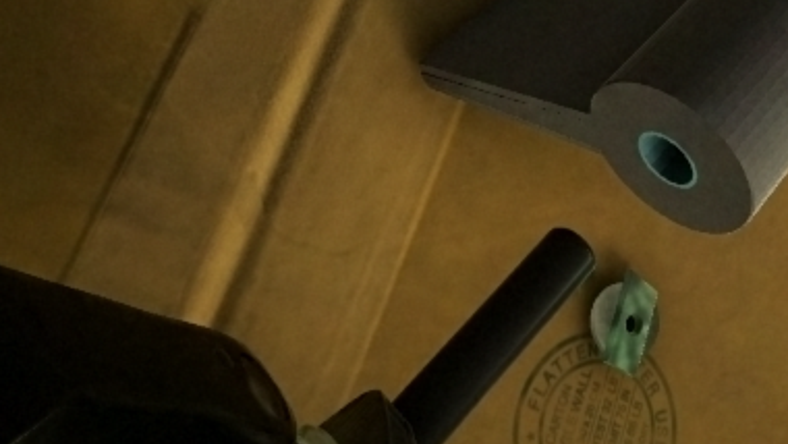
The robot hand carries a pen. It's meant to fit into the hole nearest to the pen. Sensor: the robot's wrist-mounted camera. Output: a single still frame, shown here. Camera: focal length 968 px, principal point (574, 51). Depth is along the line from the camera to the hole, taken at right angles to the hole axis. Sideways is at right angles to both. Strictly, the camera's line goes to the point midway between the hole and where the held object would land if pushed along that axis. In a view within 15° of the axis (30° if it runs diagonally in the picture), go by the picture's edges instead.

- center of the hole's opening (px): (667, 160)
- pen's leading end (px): (577, 244)
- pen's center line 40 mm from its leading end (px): (425, 416)
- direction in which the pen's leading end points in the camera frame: [0.61, -0.58, 0.55]
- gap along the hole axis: 28.6 mm
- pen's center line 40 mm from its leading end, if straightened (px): (423, 415)
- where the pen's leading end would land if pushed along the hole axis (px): (666, 145)
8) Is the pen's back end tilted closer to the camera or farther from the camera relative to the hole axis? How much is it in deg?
closer, 1°
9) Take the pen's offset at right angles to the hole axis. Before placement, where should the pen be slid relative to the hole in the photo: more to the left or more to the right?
It should be slid more to the right.
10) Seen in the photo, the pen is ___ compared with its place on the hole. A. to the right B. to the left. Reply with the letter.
B
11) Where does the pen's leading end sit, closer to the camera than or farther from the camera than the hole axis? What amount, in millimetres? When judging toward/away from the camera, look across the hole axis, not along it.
closer, 3.9 mm
